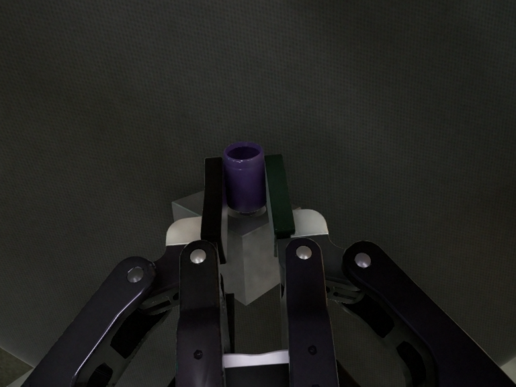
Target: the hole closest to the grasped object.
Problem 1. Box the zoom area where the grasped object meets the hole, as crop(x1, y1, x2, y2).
crop(190, 110, 340, 260)
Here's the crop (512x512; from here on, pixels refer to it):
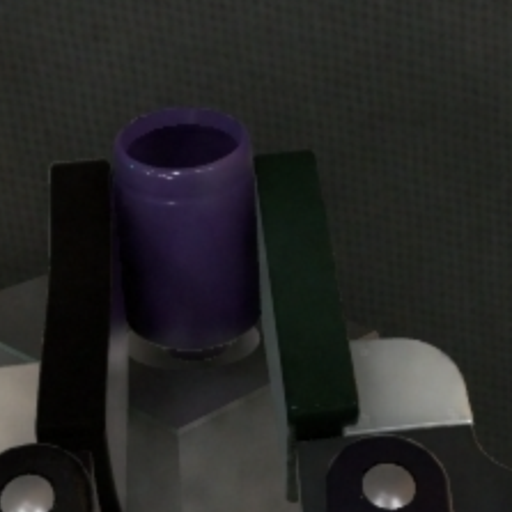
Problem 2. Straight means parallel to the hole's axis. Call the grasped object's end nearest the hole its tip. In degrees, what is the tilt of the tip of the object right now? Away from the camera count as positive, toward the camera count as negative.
+14°
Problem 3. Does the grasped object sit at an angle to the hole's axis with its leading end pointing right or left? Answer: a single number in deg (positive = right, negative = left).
1
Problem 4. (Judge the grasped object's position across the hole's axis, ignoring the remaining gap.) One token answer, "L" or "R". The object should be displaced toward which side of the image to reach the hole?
L
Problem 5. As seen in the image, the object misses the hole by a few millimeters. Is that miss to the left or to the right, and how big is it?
To the right, 1 mm
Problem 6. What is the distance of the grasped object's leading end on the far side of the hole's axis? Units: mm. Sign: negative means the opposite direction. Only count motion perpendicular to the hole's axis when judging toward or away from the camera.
-7
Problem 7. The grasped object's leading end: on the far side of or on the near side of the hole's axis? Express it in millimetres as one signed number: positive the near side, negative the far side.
7
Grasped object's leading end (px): x=196, y=339
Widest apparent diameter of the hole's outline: 137 px
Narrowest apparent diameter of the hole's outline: 58 px
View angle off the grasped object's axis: 51°
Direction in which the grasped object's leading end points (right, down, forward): [0.04, 0.80, 0.59]
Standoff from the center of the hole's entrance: 3 mm
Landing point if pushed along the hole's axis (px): x=197, y=363
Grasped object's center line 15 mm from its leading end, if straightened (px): x=191, y=229
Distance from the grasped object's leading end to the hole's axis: 7 mm
